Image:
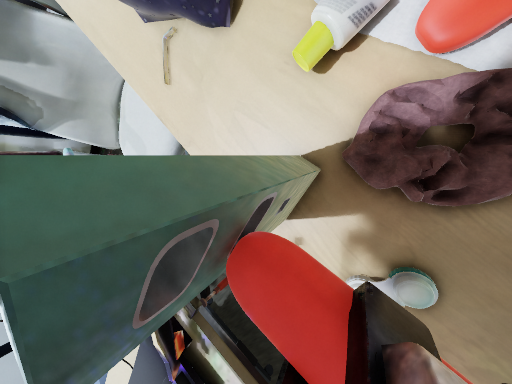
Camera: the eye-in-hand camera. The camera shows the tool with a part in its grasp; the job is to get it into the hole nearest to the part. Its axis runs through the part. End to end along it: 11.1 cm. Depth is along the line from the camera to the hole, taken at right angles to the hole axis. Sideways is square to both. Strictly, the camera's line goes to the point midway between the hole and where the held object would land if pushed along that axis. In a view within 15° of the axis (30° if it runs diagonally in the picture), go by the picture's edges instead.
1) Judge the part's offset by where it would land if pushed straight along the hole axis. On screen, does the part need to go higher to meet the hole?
Yes
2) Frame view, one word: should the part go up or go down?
up
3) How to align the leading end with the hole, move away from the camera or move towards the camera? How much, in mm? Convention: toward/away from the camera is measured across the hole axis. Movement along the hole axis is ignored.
Unclear from this view: probably between 4.0 mm away and 14.0 mm away. I'd look again from closer, or from another side.
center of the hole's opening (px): (251, 226)
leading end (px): (236, 247)
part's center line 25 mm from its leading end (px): (278, 287)
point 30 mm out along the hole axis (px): (298, 267)
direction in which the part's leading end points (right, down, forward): [-0.76, -0.58, 0.30]
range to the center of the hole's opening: 9.5 cm
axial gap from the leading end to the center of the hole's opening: 2.5 mm
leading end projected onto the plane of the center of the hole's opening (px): (232, 244)
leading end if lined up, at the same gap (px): (255, 229)
